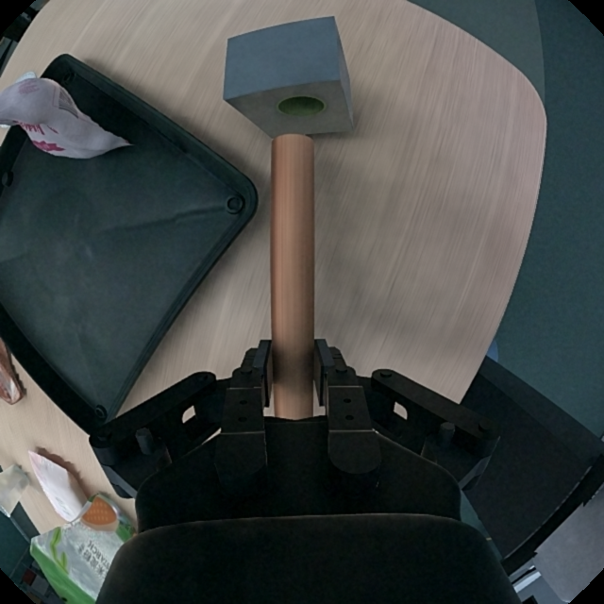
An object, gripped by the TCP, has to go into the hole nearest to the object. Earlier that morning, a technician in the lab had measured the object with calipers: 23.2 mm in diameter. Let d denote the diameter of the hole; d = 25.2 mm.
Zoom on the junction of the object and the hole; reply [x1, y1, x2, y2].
[170, 90, 380, 300]
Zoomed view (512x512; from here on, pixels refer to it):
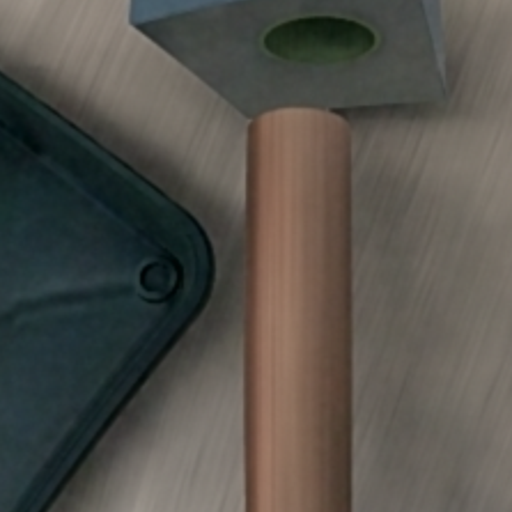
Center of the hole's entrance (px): (319, 41)
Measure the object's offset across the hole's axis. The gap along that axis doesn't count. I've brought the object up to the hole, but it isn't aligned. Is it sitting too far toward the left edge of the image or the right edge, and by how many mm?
The left edge, 5.0 mm
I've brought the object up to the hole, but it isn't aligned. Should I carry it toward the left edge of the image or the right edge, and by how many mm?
The right edge, 5.0 mm
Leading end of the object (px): (299, 126)
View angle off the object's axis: 65 deg
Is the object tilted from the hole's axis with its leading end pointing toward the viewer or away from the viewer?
Away
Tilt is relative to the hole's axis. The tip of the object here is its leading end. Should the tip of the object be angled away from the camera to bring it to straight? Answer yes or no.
no
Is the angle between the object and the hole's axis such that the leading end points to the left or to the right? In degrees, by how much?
Right, 1 deg
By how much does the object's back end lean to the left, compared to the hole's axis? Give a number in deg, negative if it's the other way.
1
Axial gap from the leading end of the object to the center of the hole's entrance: 21.6 mm
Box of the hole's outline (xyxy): [264, 16, 375, 63]
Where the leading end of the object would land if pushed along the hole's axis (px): (297, 45)
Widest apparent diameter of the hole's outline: 111 px
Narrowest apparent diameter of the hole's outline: 46 px
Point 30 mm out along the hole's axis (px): (322, 157)
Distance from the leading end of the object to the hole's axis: 5.3 mm
